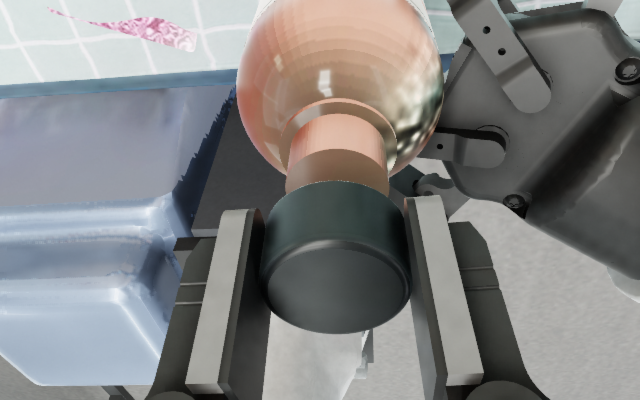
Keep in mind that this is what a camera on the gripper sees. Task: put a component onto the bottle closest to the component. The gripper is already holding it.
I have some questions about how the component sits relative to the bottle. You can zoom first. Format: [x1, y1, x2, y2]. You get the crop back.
[230, 90, 460, 320]
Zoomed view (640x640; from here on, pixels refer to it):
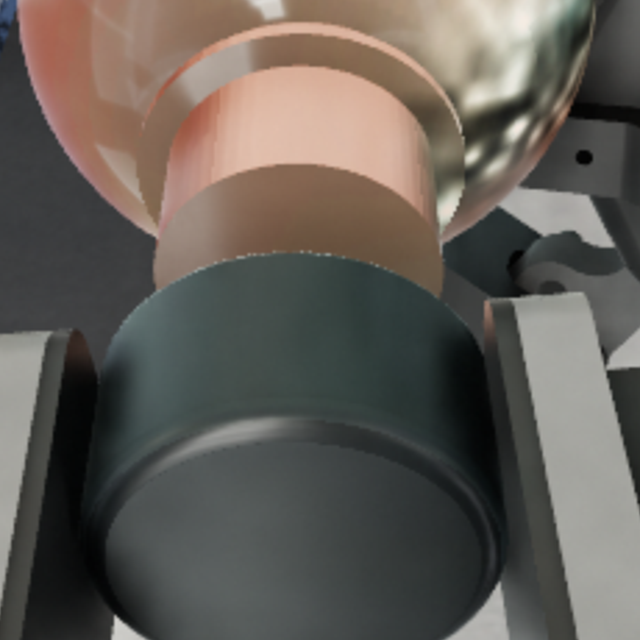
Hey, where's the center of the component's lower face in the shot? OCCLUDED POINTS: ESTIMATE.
x=293, y=400
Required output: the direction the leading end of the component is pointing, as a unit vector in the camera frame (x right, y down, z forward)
[0.03, -0.66, 0.75]
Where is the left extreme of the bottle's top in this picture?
x=152, y=275
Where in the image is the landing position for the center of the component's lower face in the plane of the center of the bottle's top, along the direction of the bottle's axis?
x=296, y=282
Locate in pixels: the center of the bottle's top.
x=298, y=279
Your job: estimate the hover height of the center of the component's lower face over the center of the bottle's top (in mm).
14
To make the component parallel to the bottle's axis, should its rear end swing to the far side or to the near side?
far side
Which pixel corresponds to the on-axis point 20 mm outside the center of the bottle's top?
x=294, y=458
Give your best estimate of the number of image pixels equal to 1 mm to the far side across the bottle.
8.5
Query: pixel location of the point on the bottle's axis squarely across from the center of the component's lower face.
x=295, y=397
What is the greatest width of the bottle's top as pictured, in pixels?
290
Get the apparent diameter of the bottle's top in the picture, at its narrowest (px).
214
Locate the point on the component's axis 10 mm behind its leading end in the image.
x=292, y=498
